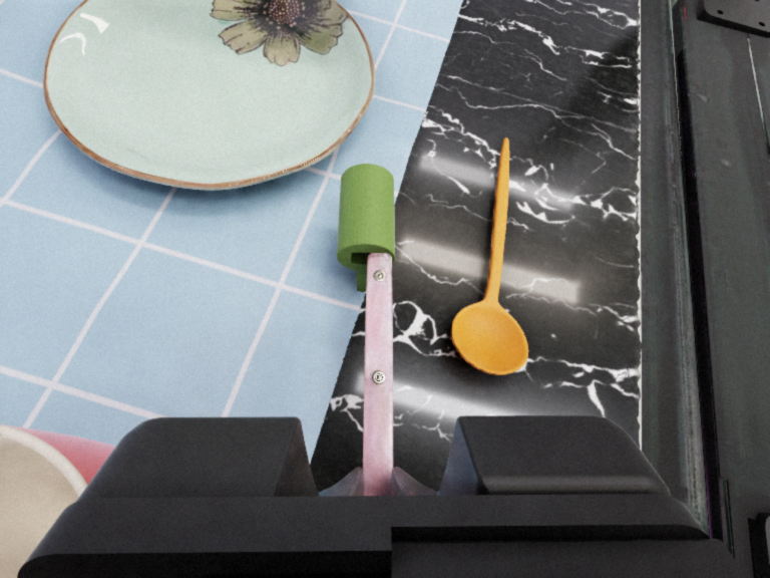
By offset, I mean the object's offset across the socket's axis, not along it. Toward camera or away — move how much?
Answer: 3.6 mm away from the camera.

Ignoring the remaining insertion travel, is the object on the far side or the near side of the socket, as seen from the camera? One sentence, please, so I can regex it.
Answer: It is on the near side.

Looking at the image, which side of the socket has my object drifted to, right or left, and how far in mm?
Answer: Right, 6.4 mm
